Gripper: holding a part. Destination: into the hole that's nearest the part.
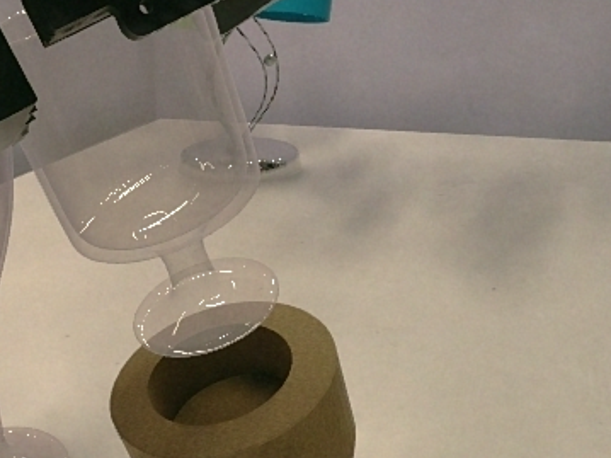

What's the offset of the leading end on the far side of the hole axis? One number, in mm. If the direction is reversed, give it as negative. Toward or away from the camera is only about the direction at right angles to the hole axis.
7

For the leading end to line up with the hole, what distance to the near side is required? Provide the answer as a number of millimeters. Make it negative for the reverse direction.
7

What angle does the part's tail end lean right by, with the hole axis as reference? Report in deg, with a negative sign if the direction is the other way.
-1

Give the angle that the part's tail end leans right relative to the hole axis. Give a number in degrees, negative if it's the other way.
-1

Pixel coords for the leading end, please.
[206, 309]

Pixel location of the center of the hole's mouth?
[217, 370]

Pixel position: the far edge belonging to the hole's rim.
[203, 331]

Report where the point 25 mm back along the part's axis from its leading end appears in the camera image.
[183, 253]

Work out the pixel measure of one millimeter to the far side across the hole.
1.6

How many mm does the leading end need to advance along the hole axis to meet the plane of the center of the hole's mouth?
24 mm

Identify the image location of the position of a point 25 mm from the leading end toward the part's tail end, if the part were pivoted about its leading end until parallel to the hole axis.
[185, 253]

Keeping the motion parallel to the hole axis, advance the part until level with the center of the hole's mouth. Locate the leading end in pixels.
[223, 357]
